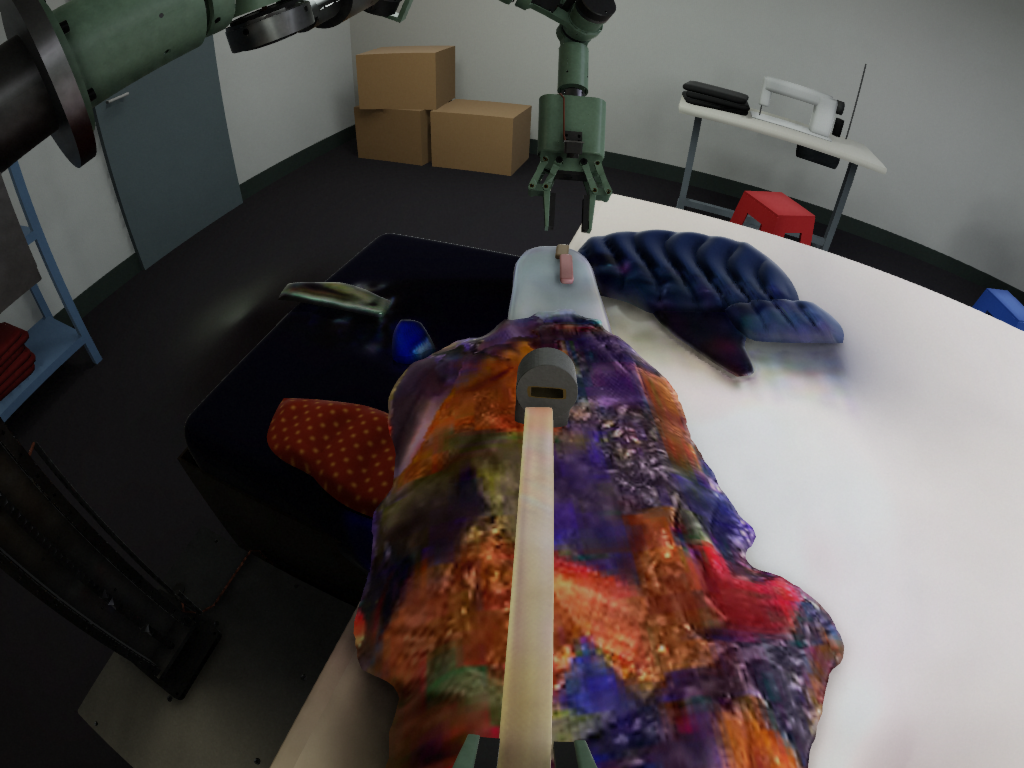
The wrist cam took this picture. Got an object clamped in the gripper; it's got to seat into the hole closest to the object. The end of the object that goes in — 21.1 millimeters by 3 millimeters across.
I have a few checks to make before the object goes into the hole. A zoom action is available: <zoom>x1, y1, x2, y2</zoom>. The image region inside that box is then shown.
<zoom>490, 350, 610, 470</zoom>
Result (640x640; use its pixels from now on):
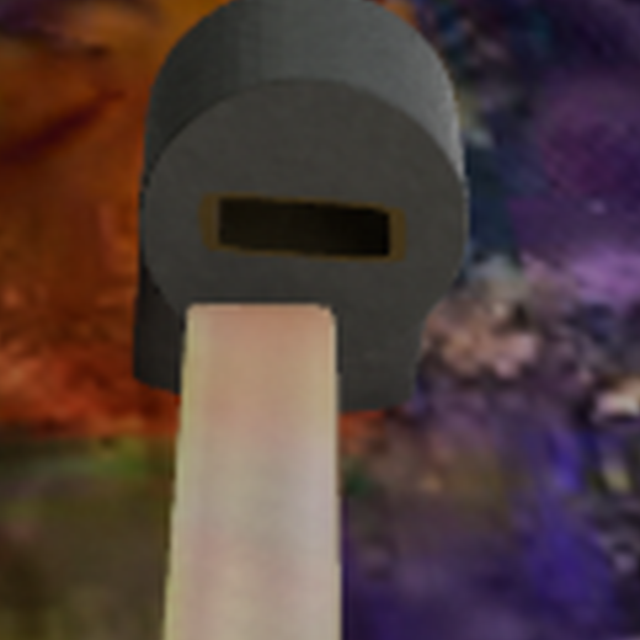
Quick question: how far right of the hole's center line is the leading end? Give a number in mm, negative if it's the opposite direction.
-6.0
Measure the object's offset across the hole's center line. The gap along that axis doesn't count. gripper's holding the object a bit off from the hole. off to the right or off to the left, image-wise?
to the left
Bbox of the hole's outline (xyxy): [214, 198, 390, 257]
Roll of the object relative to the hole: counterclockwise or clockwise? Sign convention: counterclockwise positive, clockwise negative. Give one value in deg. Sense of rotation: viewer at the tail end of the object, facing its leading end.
+3
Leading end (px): (262, 310)
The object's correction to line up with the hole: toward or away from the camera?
Away
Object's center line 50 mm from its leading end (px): (255, 519)
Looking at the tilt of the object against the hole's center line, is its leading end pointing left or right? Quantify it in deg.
Right, 1°
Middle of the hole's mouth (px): (303, 228)
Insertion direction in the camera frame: [0.05, -0.48, 0.88]
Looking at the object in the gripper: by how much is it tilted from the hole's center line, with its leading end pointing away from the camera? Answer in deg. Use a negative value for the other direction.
-1
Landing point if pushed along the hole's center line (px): (263, 217)
